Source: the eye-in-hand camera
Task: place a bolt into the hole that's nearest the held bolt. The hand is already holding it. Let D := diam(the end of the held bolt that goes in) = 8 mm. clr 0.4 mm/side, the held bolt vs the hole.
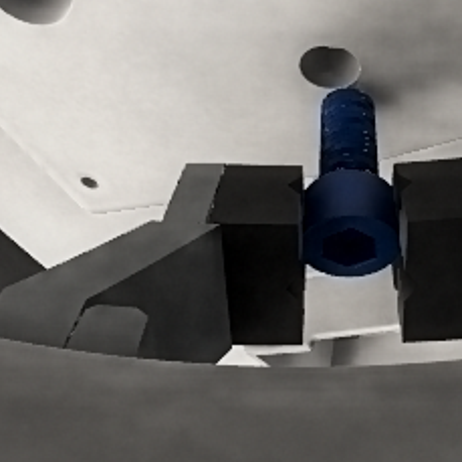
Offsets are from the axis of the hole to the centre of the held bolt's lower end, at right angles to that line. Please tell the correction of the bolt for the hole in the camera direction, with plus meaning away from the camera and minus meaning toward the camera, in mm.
-5.1 mm
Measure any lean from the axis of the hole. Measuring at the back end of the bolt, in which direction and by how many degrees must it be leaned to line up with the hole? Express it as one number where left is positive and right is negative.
+5.0°
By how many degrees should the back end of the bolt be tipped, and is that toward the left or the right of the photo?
5.0°, toward the left.
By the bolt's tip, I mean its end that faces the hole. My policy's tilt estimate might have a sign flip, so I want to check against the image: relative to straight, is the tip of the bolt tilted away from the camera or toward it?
The tip is tilted away from the camera.
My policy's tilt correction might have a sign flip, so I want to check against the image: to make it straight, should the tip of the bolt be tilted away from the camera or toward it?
The tip should be tilted toward the camera.
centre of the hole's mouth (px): (329, 68)
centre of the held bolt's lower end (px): (347, 106)
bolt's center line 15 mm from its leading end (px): (348, 174)
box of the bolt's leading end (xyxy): [321, 85, 374, 126]
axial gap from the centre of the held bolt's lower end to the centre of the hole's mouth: 0.0026 m
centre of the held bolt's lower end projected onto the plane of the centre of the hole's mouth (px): (349, 94)
